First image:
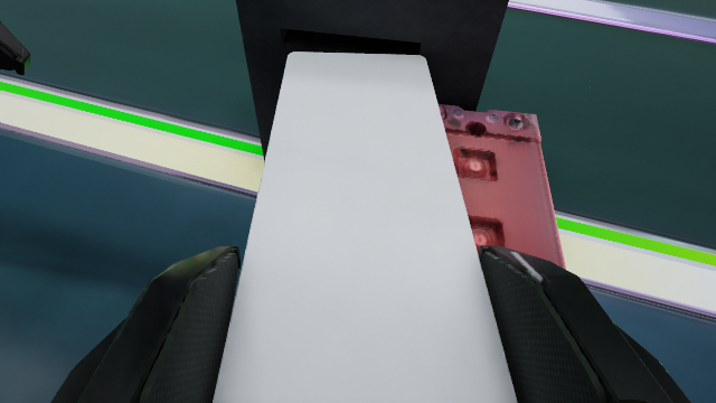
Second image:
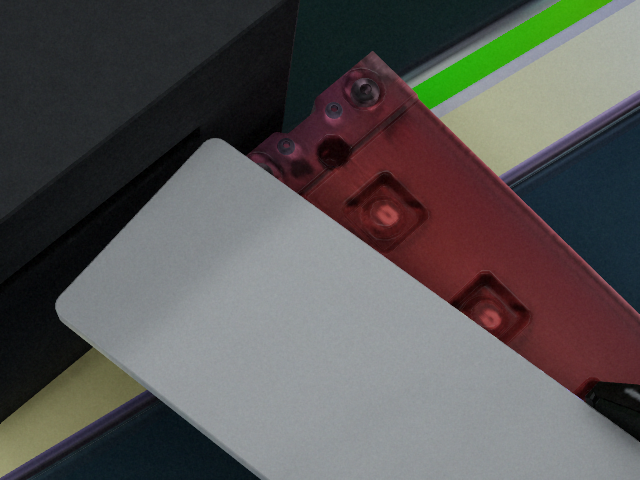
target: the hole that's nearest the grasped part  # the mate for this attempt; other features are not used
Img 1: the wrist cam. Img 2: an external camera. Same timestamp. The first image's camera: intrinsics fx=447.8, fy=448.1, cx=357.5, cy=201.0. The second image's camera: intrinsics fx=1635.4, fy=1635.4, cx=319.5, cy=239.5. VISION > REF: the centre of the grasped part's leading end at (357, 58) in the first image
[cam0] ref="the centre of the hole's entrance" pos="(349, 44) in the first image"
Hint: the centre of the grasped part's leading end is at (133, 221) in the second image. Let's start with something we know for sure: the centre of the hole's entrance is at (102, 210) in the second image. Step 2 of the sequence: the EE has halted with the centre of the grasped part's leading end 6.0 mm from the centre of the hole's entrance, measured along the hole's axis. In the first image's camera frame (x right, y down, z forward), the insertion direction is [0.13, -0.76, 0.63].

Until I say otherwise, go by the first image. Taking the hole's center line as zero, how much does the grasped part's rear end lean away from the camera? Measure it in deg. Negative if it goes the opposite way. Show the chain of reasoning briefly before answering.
If it were straight, the grasped part would be seen about 33° from end-on
It's seen about 26° from end-on
Its rear end leans 33 - 26 = 7° closer to the camera, so its leading end points farther from the camera
Answer: -7
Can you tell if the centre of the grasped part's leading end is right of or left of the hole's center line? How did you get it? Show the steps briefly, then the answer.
Leading end at (357, 58), hole at (349, 44)
Gap along the axis ≈ 6.0 mm
Pushed straight in, it lands at (358, 50)
Its miss has a component of 10.6 px right
Scale that way ≈ 2.39 px/mm
Offset = 10.6 / 2.39 = 4.4 mm
Answer: right
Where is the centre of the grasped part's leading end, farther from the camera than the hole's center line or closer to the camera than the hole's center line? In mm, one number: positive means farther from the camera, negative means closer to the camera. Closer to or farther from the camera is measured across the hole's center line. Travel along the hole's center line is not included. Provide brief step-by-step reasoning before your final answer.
The first image: leading end at (357, 58), hole at (349, 44)
The second image: leading end at (133, 221), hole at (102, 210)
Let g be the gap along the axis, d the offset away from the first image's camera, and s the offset to the right in the first image
s ≈ 4.4 mm
In the first image it looks 4.4 mm out along the axis: 0.53 g + 0.85 d - 0.02 s = 4.4
In the second image it looks 6.7 mm out along the axis: 0.95 g + 0.28 d + 0.12 s = 6.7
Solving: g = 6.1 mm, d = 1.5 mm
Answer: 1.5
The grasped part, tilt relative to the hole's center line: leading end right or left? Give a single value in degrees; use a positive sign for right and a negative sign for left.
-7
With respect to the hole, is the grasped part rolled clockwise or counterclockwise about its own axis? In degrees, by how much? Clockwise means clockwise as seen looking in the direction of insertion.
0°
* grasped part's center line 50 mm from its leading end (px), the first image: (358, 128)
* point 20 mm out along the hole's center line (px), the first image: (342, 72)
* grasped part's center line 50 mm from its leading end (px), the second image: (304, 350)
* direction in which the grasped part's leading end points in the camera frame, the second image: [-0.78, -0.57, 0.27]
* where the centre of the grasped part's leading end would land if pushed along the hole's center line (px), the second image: (116, 203)
